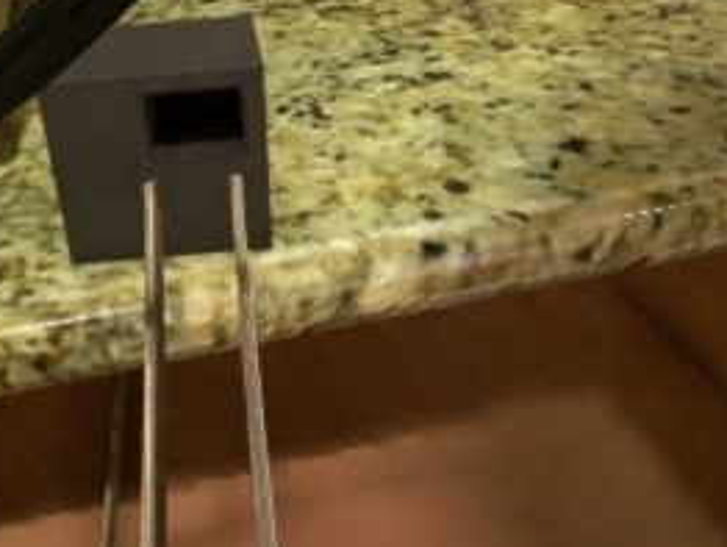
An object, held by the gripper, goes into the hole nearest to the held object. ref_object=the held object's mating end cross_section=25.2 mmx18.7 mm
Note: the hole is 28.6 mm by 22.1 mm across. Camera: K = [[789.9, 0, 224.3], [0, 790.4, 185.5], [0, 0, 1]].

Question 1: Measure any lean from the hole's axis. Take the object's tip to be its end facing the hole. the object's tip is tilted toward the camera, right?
yes
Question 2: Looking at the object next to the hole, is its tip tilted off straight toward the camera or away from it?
Its tip is tilted off toward the camera.
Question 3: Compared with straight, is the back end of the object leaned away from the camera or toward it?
Away from the camera
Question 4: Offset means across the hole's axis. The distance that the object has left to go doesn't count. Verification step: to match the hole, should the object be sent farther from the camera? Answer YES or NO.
NO
